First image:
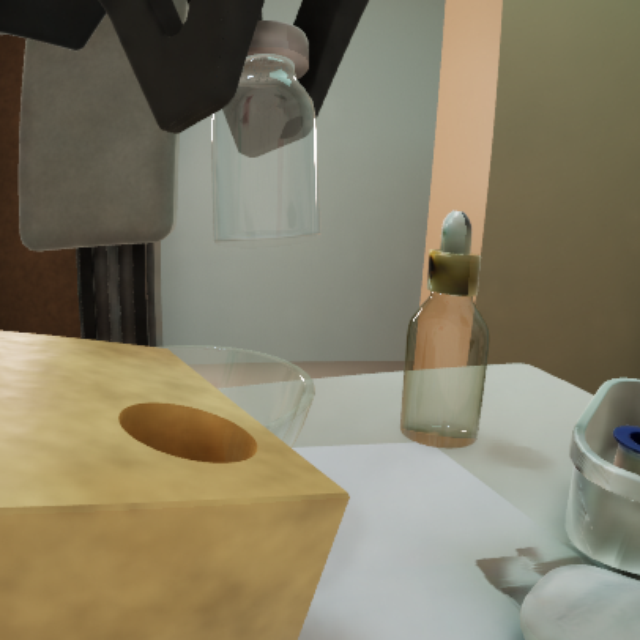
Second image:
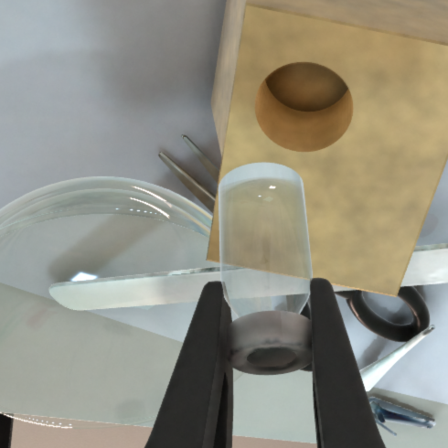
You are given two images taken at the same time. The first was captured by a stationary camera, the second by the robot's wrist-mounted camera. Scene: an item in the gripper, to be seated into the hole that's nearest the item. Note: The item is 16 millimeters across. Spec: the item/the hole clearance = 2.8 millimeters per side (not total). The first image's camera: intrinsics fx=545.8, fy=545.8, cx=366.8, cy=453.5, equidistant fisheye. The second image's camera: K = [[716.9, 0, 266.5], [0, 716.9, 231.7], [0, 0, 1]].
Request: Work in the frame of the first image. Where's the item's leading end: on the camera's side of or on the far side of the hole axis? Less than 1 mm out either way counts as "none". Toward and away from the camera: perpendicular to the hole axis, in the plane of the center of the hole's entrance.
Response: Far side
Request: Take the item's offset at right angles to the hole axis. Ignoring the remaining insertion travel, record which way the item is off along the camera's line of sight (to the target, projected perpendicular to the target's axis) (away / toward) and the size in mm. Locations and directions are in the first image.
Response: Away, 5.9 mm
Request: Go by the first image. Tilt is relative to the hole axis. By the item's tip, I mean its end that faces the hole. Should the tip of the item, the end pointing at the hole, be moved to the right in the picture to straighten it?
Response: No
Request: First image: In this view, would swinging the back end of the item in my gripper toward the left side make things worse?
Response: Yes
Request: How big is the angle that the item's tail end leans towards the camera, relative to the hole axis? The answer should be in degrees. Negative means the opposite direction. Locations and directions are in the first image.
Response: -11
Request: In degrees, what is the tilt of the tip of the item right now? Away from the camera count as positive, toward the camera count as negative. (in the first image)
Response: -11°
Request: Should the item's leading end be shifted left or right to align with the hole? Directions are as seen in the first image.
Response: Left
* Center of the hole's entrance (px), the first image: (188, 430)
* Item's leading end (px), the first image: (267, 238)
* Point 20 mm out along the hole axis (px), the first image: (223, 299)
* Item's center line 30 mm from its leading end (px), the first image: (263, 63)
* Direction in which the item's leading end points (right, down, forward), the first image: [0.05, 0.98, 0.21]
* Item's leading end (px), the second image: (261, 188)
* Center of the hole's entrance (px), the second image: (303, 108)
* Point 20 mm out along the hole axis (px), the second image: (298, 153)
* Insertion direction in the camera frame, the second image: [0.09, -0.58, 0.81]
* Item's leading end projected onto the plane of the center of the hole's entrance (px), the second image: (274, 116)
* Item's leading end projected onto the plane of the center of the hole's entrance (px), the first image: (212, 422)
